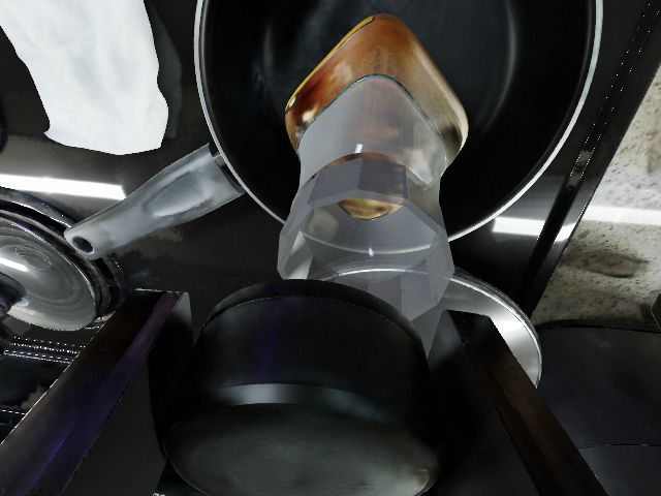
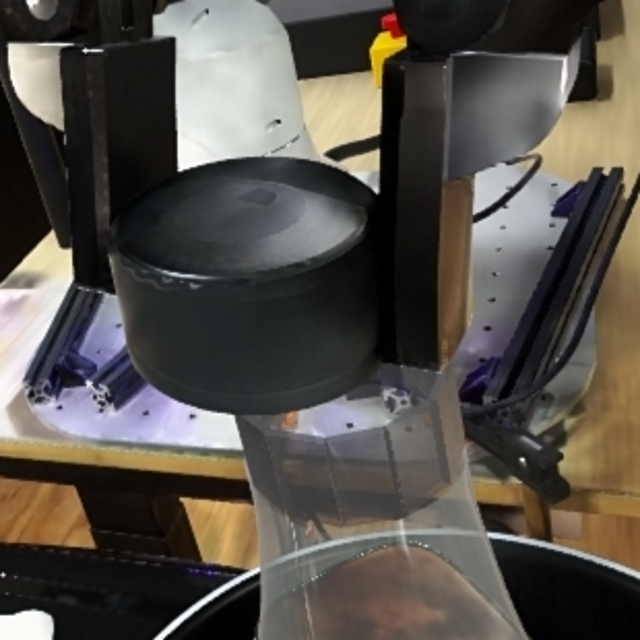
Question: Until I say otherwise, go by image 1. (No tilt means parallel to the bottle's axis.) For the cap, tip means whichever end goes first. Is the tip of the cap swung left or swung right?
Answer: It's swung left.

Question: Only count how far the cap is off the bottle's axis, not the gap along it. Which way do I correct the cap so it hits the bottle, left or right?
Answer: right

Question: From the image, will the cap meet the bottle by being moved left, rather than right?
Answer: No

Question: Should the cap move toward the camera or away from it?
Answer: toward

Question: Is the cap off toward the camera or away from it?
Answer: away

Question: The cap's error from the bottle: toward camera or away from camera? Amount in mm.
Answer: Away from camera, 10.1 mm.
